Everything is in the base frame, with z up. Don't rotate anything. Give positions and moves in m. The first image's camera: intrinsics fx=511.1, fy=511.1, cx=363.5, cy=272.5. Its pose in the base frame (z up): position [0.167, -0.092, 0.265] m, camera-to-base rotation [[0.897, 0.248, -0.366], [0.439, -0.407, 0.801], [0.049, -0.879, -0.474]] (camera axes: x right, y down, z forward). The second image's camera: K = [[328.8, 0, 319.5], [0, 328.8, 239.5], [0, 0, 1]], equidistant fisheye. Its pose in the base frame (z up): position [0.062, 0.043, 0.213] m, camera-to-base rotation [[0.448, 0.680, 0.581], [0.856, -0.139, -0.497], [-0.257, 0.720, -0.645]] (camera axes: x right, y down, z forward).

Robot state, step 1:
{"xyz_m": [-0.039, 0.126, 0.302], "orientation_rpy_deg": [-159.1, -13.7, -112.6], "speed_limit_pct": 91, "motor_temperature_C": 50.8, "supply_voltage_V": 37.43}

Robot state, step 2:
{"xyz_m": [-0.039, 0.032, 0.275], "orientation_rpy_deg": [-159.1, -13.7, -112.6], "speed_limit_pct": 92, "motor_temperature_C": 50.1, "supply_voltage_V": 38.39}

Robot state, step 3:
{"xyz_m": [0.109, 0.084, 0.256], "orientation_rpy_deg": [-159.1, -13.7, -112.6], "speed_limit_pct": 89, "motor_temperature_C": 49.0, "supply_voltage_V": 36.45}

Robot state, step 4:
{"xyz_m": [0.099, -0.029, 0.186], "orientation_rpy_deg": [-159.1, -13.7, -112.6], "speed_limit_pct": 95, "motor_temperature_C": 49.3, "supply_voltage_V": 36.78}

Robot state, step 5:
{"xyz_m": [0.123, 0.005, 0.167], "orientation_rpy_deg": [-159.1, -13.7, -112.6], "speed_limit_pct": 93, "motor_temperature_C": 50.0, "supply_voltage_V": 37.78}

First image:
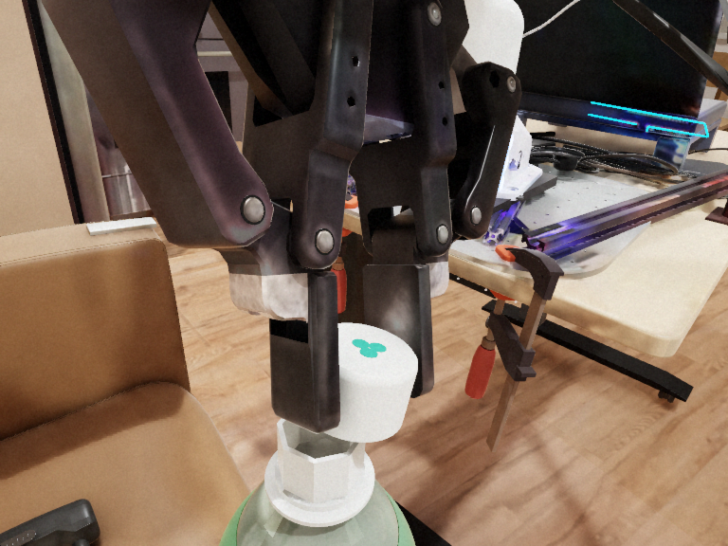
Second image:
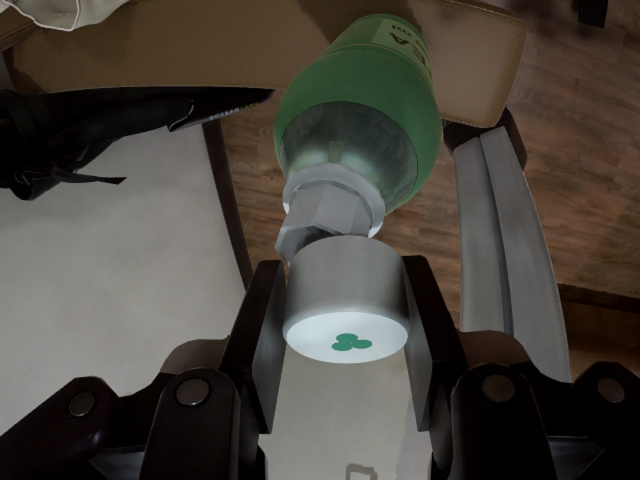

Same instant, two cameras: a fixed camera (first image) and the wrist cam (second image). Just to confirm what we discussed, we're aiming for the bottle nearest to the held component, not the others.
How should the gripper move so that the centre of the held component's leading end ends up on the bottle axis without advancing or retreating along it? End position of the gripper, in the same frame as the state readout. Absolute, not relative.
[0.118, -0.003, 0.167]
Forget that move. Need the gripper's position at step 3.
[0.109, 0.084, 0.256]
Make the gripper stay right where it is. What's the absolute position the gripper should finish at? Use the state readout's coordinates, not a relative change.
[0.123, 0.005, 0.167]
